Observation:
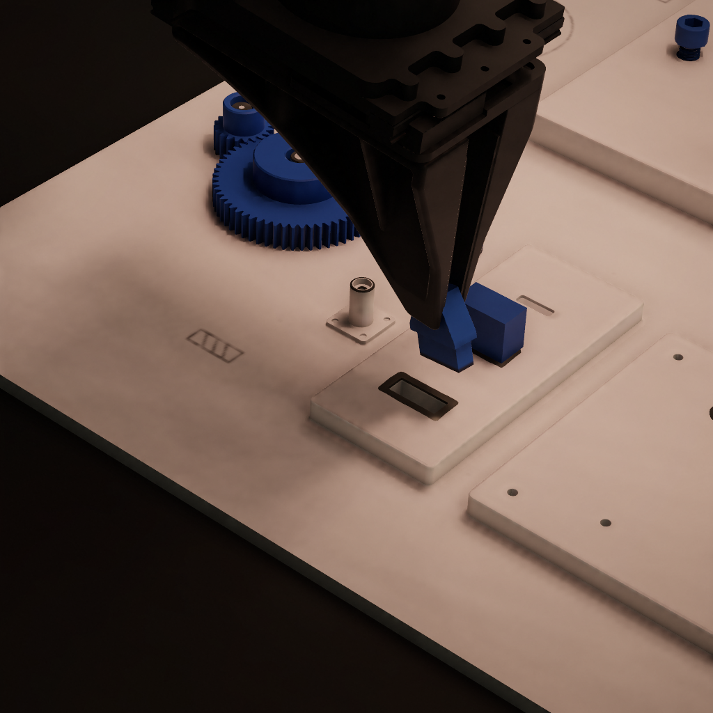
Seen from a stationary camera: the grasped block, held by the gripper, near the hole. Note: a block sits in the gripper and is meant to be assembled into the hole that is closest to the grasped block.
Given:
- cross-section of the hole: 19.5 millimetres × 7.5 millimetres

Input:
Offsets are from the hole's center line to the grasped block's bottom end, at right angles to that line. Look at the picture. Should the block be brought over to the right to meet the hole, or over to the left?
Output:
left

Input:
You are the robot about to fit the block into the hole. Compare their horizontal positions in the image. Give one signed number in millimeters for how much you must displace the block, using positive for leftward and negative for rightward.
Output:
+8.5 mm

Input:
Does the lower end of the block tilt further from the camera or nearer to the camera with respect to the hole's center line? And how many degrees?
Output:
Nearer, 7 deg

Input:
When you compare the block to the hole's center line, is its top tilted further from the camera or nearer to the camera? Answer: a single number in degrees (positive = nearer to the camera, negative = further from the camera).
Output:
-7

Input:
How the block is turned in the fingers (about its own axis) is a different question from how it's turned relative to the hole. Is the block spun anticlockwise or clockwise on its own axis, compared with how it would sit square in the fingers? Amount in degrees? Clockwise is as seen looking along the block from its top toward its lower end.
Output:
Clockwise, 9 deg

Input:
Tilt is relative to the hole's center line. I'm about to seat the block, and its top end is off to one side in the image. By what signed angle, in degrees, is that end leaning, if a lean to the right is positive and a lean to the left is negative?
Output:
-10°

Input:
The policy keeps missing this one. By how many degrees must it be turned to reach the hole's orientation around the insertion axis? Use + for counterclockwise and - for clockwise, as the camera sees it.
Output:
9°

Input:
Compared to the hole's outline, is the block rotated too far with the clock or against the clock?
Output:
with
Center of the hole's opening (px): (417, 395)
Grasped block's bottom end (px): (446, 359)
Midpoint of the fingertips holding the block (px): (432, 312)
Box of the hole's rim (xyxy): [386, 377, 448, 414]
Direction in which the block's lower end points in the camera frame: [0.14, 0.86, 0.50]
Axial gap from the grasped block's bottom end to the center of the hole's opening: 15.3 mm
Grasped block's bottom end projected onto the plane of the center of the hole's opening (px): (444, 397)
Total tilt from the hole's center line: 13 deg
